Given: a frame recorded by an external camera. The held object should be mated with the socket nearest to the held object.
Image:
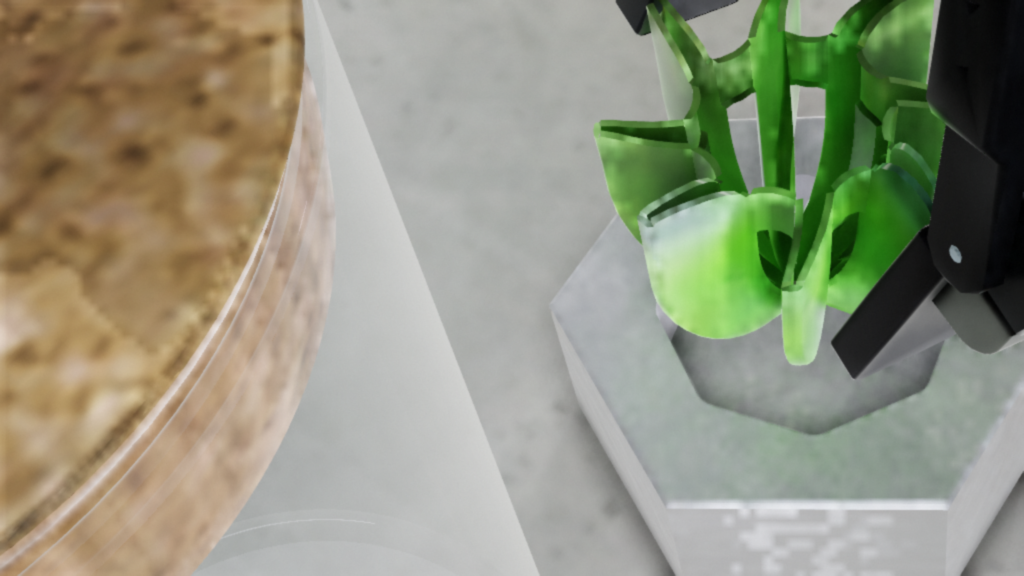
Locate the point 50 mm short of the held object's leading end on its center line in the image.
(789, 102)
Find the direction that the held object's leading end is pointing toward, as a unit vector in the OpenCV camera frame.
[0.14, 0.54, 0.83]
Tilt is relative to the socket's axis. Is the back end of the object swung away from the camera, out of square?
Yes
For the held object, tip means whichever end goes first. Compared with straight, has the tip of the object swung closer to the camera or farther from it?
closer
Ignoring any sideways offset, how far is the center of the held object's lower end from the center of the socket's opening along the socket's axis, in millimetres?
8.6 mm
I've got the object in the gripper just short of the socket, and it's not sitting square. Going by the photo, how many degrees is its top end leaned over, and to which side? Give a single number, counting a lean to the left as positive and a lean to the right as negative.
-1.9°
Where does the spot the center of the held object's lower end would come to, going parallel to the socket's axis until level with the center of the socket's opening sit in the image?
(798, 310)
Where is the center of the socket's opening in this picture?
(807, 299)
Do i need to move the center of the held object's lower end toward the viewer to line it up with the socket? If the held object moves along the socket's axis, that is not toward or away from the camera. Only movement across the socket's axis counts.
no
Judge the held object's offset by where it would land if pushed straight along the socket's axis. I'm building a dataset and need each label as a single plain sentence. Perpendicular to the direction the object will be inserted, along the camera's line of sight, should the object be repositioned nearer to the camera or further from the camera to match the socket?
It should be repositioned further from the camera.
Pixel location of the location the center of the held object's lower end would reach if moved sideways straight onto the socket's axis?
(804, 273)
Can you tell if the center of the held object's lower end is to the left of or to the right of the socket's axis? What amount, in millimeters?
left, 1.7 mm
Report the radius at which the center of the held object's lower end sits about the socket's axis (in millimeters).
2.7 mm
